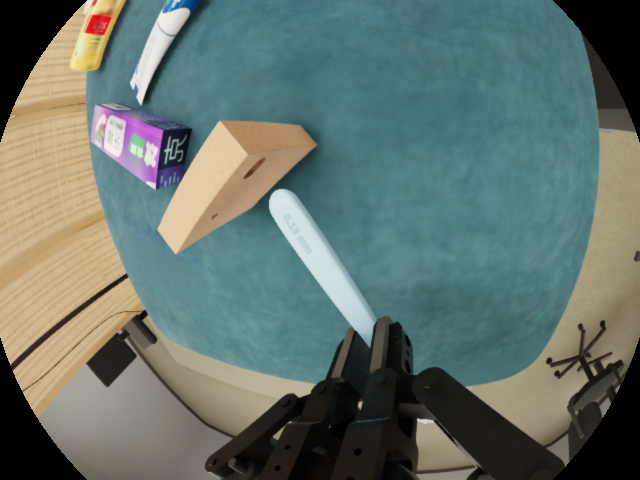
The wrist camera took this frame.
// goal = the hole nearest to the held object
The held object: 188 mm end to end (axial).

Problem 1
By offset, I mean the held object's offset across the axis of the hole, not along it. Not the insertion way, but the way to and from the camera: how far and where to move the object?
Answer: 7.1 mm farther from the camera

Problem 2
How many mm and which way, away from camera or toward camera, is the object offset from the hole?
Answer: 7.1 mm toward the camera.

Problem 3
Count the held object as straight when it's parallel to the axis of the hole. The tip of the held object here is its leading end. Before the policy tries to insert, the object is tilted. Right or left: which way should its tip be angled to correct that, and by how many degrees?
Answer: Left, 7 degrees

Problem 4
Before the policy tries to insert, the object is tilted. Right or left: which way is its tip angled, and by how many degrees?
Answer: Right, 7 degrees

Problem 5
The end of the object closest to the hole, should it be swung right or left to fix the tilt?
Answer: It should be swung left.
